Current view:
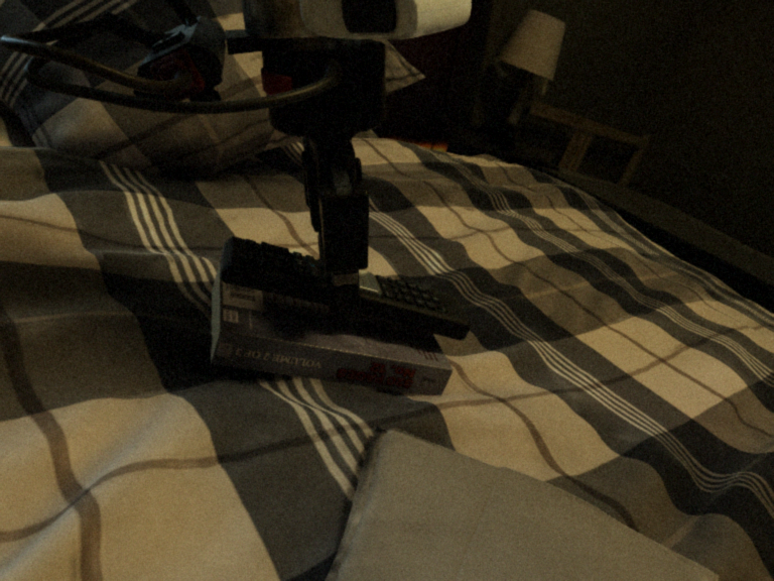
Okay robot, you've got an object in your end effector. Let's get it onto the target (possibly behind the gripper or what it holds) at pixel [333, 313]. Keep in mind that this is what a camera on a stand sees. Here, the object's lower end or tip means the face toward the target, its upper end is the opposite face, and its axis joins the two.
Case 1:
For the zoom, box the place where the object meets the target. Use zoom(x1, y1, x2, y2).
zoom(80, 60, 560, 540)
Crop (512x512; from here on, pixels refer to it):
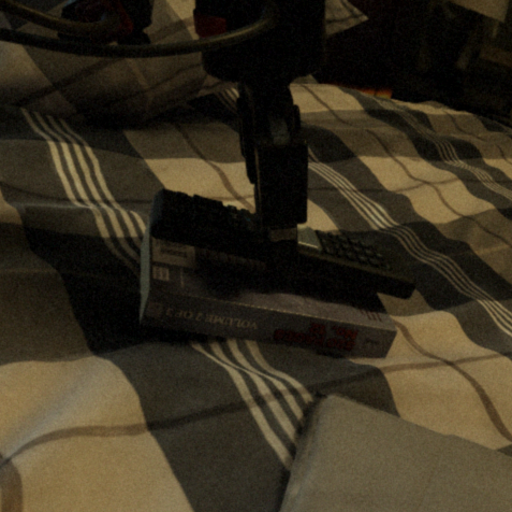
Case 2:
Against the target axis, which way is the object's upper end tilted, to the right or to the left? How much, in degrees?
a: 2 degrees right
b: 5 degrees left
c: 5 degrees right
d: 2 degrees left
a
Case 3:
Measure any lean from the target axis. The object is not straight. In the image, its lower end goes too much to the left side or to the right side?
left
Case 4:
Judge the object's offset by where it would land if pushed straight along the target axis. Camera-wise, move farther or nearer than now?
Farther
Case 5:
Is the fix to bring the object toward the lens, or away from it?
Away from the lens, 4.8 mm.
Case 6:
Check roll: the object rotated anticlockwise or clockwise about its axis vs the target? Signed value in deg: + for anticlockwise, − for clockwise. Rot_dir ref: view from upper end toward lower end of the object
-2
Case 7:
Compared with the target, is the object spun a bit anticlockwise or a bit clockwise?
clockwise
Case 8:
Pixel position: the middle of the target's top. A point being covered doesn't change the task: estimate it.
(269, 270)
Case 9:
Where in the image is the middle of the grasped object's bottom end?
(282, 258)
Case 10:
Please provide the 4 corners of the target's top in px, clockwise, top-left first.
(148, 213), (356, 257), (398, 331), (149, 289)
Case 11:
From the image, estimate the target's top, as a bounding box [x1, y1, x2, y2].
[148, 213, 398, 331]
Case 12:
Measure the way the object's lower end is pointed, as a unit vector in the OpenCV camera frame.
[-0.36, 0.85, 0.37]
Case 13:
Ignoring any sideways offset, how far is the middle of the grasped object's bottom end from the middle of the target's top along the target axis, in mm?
14.7 mm
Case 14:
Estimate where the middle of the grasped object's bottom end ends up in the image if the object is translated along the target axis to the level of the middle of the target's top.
(276, 276)
